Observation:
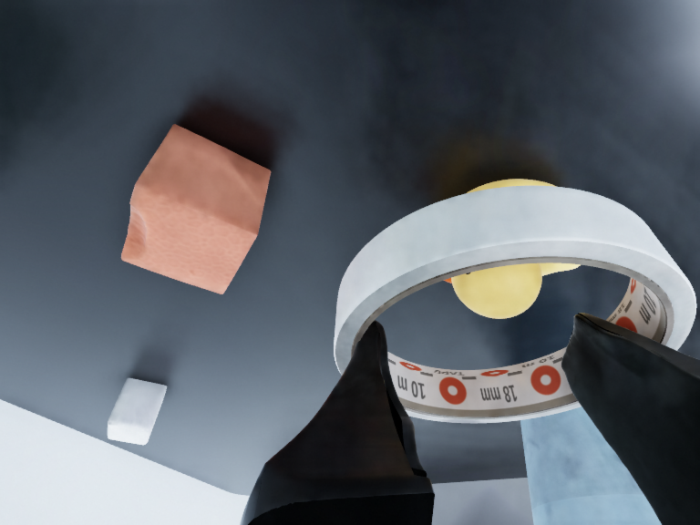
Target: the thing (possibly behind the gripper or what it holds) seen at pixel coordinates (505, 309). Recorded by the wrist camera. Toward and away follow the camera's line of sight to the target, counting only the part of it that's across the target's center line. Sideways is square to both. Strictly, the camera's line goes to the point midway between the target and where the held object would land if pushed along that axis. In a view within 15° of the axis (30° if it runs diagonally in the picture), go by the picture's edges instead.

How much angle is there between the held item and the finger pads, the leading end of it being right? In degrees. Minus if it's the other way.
4
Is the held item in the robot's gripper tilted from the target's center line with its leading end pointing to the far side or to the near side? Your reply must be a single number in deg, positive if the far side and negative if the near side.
1
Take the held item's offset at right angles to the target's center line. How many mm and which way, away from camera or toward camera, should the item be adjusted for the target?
7.4 mm away from the camera.
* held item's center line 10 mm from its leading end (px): [492, 334]
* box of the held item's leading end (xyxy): [338, 181, 658, 377]
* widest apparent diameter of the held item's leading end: 325 px
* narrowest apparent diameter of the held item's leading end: 189 px
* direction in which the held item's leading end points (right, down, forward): [0.03, -0.72, 0.69]
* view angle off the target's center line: 57°
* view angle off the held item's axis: 54°
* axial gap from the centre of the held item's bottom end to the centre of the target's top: 2.5 mm
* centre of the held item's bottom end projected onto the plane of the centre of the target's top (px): [483, 299]
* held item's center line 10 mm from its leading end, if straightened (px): [492, 335]
